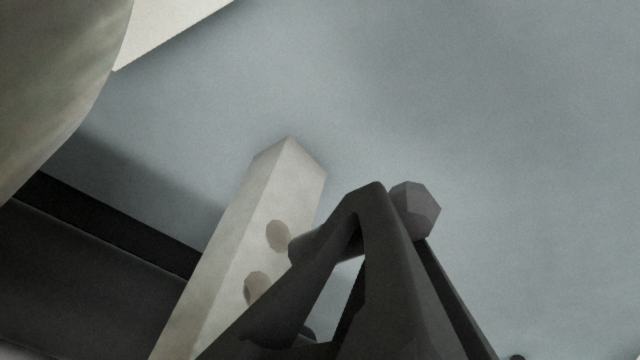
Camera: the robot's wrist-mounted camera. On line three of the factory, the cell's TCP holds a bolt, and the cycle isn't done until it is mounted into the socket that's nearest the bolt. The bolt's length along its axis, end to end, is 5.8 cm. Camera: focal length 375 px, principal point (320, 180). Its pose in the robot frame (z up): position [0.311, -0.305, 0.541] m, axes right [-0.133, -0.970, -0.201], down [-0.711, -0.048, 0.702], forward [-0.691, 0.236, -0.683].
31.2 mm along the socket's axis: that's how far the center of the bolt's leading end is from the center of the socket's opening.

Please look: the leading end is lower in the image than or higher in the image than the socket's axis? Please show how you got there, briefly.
Leading end at (301, 256), socket at (258, 290)
Gap along the axis ≈ 31.2 mm
Pushed straight in, it lands at (251, 272)
Its miss has a component of 19.7 px up in the image
Scale that way ≈ 2.31 px/mm
Offset = 19.7 / 2.31 = 8.5 mm
=> higher

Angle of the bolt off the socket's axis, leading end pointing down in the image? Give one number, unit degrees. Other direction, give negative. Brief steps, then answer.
Leading end at (301, 256)
50 mm back along its center line: (413, 210)
If it were straight, that would be at (413, 219)
The difference has a component of 9.3 px up in the image
At about 3.15 px/mm, that's 9.3 / 3.15 = 3.0 mm
Its tail end leans asin(3.0 / 50) = 3° that way, so its leading end points down in the image
=> 3

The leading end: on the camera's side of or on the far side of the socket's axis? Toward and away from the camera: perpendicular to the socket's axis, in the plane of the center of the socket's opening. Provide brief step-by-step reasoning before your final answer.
Leading end at (301, 256), socket at (258, 290)
Gap along the axis ≈ 31.2 mm
Pushed straight in, it lands at (251, 272)
Its miss has a component of 2.6 px towards the camera
Scale that way ≈ 1.77 px/mm
Offset = 2.6 / 1.77 = 1.5 mm
=> camera's side

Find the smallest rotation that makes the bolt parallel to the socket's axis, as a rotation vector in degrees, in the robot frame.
[-4, -2, 0]

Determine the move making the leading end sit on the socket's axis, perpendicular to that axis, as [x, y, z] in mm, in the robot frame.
[-5.7, -3.7, 5.3]

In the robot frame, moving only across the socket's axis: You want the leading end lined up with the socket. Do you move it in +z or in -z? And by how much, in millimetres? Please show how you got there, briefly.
Move down in the image ≈ 8.5 mm, along [-0.56, -0.37, 0.74]
Move away from the camera ≈ 1.4 mm, along [-0.62, -0.41, -0.67]
z: 8.5 × 0.74 + 1.4 × -0.67 = 5.4 mm
=> 5.4 mm +z

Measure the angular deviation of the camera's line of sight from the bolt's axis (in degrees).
51

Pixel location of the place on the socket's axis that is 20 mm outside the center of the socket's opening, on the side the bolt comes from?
(290, 282)

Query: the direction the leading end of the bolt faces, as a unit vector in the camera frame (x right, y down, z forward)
[-0.75, 0.40, 0.52]

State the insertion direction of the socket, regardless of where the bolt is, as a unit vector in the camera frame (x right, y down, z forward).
[-0.74, 0.35, 0.58]

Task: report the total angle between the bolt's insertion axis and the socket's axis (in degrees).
5
